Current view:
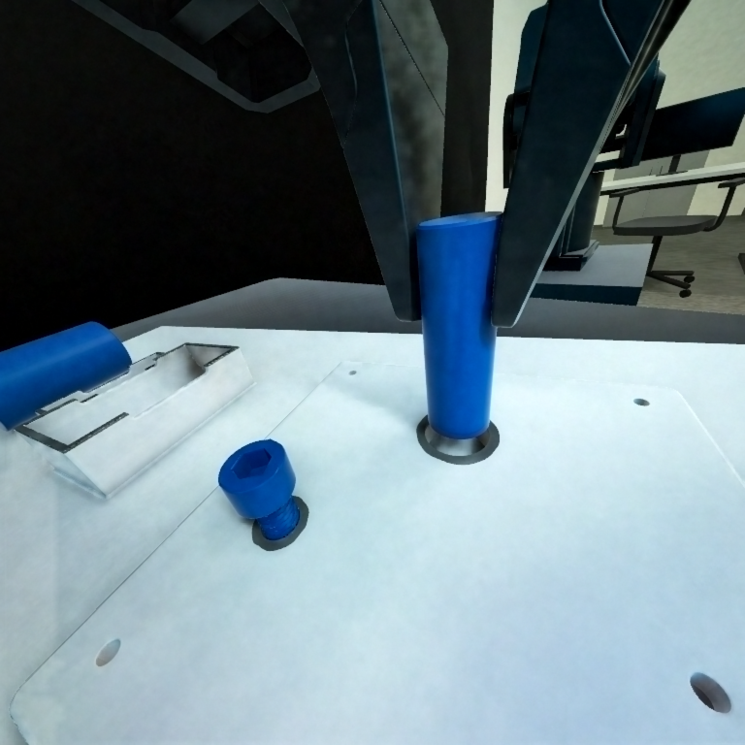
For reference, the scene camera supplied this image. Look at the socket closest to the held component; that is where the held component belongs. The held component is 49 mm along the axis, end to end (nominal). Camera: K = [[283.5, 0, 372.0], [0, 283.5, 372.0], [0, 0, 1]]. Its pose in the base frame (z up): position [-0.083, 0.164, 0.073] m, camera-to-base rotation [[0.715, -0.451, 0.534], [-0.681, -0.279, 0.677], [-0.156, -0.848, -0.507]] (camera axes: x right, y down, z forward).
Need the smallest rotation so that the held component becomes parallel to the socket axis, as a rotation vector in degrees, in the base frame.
[0, 0, 0]
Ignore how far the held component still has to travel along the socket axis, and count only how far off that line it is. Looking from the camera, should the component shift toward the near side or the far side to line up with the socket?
Near side
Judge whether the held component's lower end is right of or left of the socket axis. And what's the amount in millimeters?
Right, 0.5 mm
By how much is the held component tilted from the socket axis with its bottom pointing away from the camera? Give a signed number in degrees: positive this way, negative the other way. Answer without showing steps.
0
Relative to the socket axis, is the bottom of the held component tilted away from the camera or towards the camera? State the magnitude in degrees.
0°
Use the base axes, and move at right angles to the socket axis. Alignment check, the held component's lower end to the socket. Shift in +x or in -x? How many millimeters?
-x, 1.7 mm
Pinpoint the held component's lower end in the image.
(457, 419)
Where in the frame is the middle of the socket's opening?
(456, 432)
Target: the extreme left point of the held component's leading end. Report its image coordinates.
(428, 418)
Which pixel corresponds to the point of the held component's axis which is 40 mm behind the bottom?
(458, 270)
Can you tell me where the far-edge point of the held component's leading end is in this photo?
(457, 401)
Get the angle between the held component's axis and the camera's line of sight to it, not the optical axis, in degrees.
48°
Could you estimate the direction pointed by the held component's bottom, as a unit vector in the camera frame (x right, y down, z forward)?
[0.15, 0.84, 0.51]
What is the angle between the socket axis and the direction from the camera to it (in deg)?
47°
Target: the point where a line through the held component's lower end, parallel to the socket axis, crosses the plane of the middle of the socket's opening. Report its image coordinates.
(457, 427)
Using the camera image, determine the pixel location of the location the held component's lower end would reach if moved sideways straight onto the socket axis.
(456, 423)
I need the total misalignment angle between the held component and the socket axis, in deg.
0°
